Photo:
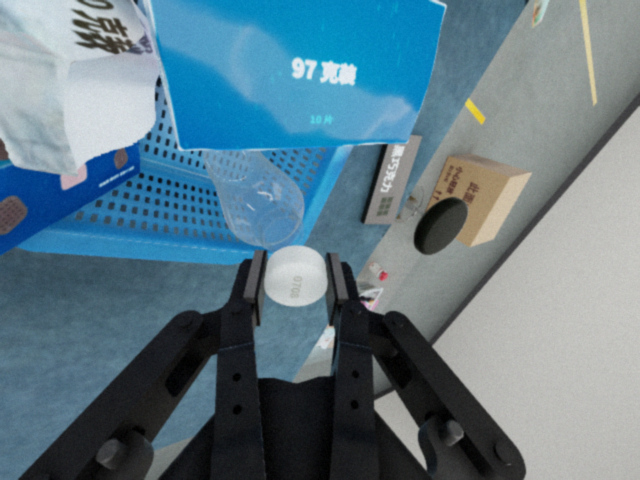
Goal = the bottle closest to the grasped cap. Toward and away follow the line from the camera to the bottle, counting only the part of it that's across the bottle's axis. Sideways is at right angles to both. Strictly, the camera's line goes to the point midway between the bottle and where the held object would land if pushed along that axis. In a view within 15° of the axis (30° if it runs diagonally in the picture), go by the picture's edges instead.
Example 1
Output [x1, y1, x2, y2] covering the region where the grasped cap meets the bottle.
[220, 180, 350, 310]
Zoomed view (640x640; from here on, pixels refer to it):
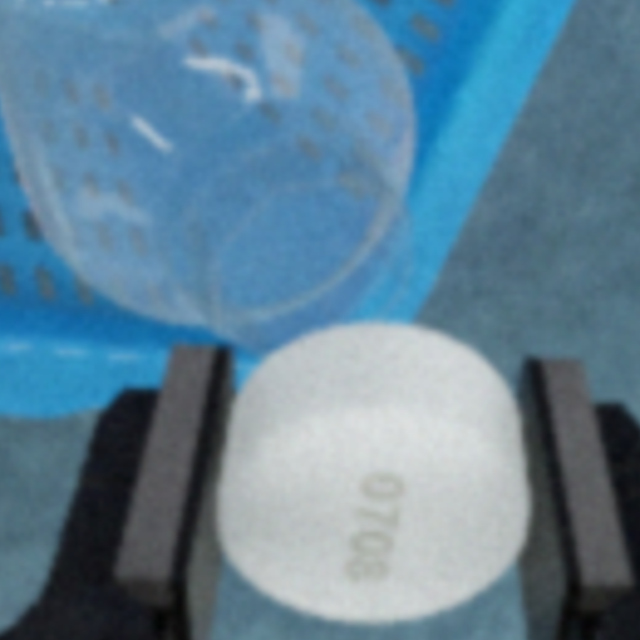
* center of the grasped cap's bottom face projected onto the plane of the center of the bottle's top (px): (316,337)
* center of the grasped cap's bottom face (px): (376,429)
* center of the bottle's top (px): (316,273)
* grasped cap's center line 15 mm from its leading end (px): (374,519)
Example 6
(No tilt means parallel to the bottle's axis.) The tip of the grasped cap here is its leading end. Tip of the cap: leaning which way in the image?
Right
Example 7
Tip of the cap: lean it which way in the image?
Left
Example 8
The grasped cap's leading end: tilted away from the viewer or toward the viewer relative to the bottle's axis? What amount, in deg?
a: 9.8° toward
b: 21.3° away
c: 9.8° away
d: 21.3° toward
c
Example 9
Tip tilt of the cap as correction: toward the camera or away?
As correction, the tip should be tilted 9.8° toward the camera.
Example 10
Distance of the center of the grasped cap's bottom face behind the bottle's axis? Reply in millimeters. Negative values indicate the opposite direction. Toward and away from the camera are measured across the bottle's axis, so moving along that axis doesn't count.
9.5
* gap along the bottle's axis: 20.4 mm
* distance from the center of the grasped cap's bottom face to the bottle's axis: 10.6 mm
